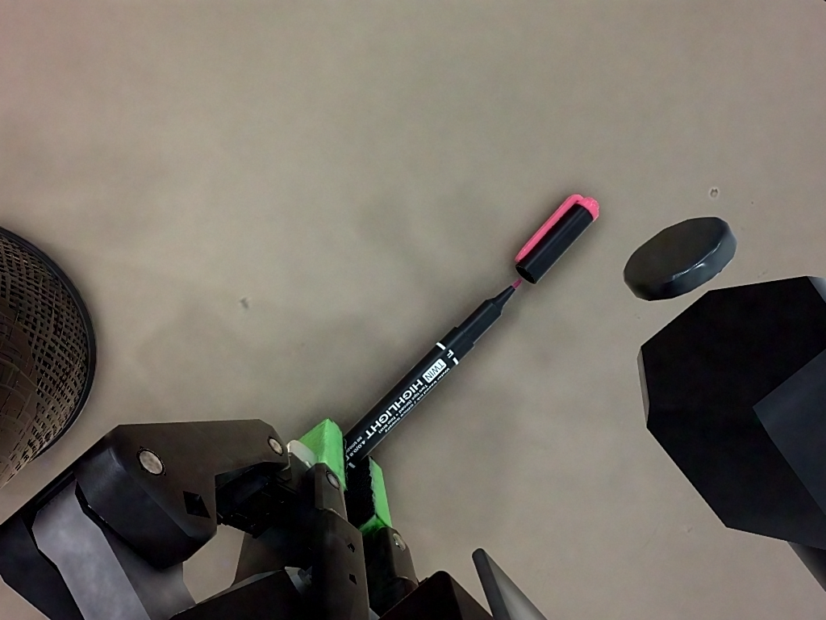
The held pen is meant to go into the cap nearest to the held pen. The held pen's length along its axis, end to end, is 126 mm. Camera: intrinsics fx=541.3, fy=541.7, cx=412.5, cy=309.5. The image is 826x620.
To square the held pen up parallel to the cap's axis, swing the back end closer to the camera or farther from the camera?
Farther

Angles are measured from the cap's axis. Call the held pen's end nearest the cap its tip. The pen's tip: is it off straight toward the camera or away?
Away, by 3°.
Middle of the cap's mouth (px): (525,274)
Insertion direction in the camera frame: [0.69, -0.72, 0.10]
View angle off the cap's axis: 74°
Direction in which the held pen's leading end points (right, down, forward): [0.71, -0.69, 0.14]
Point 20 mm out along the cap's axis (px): (489,312)
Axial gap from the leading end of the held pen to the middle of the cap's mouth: 2.6 mm
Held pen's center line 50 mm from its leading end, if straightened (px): (430,376)
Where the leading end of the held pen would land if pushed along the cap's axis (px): (526,273)
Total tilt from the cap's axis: 3°
